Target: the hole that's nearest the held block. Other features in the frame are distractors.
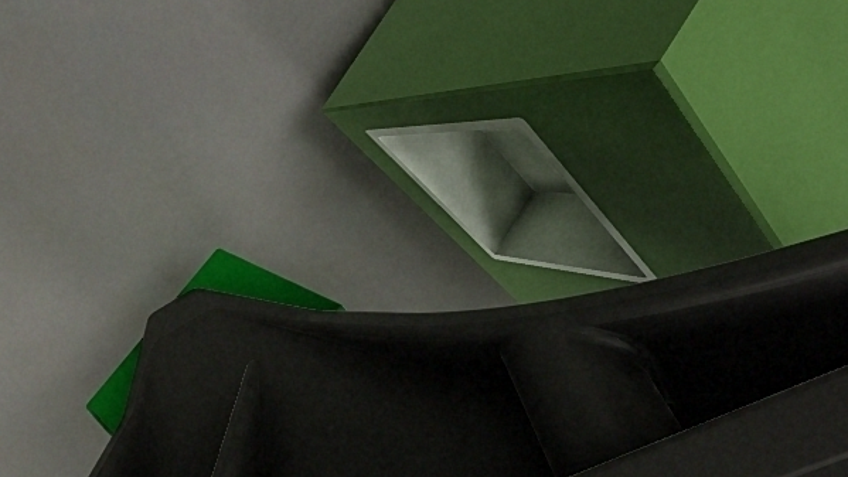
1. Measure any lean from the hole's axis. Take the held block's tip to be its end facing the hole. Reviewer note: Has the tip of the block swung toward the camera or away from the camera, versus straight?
The tip has swung 4° away from the camera.

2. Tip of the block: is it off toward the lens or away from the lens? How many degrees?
Away from the lens, 4°

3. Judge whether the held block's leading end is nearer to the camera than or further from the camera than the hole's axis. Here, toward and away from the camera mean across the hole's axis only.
Further

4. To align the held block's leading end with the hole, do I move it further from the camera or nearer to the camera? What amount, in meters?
Nearer, 0.006 m

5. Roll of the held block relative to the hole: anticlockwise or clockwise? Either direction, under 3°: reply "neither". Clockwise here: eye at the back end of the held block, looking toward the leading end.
Clockwise

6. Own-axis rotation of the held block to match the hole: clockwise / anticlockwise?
Anticlockwise

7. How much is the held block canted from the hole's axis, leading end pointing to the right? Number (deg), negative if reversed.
5

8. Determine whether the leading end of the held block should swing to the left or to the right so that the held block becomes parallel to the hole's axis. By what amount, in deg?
Left, 5°
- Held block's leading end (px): (329, 333)
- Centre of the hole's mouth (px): (504, 203)
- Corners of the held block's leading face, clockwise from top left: (217, 245), (342, 302), (443, 423), (320, 354)
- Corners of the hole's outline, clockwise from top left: (376, 136), (520, 127), (648, 278), (494, 254)
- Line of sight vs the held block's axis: 80°
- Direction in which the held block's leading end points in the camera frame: [0.62, -0.77, 0.13]
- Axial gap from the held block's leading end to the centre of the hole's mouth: 0.037 m
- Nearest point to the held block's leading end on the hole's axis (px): (395, 372)
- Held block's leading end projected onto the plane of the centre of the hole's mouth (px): (433, 174)
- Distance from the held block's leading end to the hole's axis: 0.015 m
